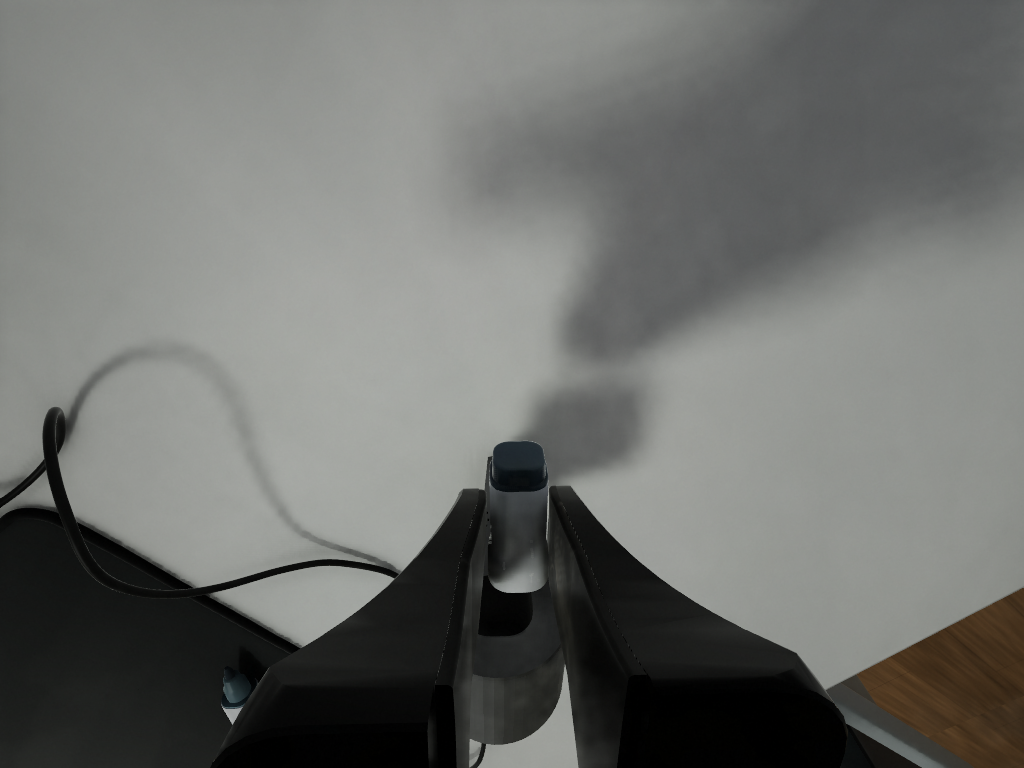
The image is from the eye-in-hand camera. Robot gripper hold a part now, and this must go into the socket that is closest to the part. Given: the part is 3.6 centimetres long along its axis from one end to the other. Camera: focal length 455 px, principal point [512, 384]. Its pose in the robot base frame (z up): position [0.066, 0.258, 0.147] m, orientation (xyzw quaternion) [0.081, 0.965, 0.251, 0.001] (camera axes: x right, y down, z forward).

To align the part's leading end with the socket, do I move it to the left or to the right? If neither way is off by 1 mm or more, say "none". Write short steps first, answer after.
Leading end at [517, 567], socket at [498, 603]
Gap along the axis ≈ 14.7 mm
Pushed straight in, it lands at [516, 603]
Its miss has a component of 18.1 px to the right
Scale that way ≈ 3.61 px/mm
Offset = 18.1 / 3.61 = 5.0 mm
Final answer: left
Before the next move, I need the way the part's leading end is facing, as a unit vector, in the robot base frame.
[0.16, 0.99, 0.04]
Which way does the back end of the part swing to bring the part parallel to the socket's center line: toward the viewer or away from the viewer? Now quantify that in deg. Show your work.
If it were straight, the part would be seen about 39° from end-on
It's seen about 41° from end-on
Its back end leans 41 - 39 = 2° away from the viewer, so its leading end points toward the viewer
Final answer: toward, 2°
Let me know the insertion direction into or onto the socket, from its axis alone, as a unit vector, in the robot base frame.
[0.17, 0.98, 0.00]
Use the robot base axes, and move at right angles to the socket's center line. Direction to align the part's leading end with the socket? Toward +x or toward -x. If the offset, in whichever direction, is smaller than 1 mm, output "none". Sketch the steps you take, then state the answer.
Move to the right ≈ -5.0 mm, along [-0.98, 0.17, 0.05]
Move away from the viewer ≈ -0.1 mm, along [-0.05, 0.01, -1.00]
x: -5.0 × -0.98 + -0.1 × -0.05 = 4.9 mm
Final answer: +x
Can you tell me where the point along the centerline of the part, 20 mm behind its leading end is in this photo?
[518, 508]
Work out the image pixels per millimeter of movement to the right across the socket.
3.6
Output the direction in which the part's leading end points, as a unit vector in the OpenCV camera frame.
[0.00, 0.89, 0.45]
